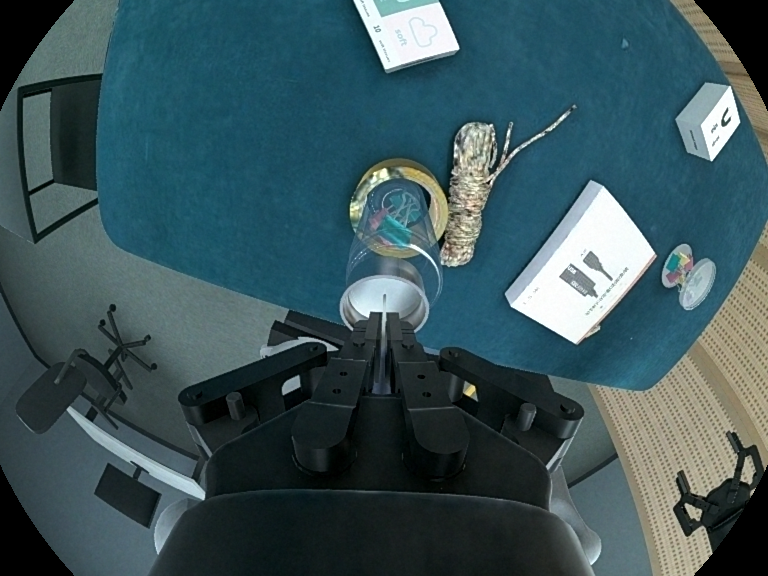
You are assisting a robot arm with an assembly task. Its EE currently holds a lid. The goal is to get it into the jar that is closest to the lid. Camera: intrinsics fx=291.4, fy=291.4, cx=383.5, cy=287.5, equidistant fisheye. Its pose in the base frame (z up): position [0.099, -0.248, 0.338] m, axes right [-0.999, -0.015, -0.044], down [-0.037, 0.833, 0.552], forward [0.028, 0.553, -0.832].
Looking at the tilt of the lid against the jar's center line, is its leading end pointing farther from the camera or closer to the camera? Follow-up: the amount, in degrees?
closer, 5°
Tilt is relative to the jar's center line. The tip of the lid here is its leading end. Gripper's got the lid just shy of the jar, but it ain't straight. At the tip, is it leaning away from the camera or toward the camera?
Toward
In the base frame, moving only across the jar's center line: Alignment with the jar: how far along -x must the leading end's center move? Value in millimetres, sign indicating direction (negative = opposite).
5.6
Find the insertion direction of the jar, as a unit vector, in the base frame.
[0.00, 0.00, -1.00]
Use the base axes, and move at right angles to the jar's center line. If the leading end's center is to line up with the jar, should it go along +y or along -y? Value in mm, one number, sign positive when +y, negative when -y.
-0.3
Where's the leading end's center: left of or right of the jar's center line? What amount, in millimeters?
left, 5.6 mm
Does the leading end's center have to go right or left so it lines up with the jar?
right
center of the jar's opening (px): (394, 285)
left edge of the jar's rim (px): (350, 283)
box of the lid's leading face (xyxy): [347, 255, 423, 315]
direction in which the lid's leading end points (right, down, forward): [0.02, -0.62, 0.78]
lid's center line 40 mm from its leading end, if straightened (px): (381, 331)
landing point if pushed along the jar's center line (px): (385, 285)
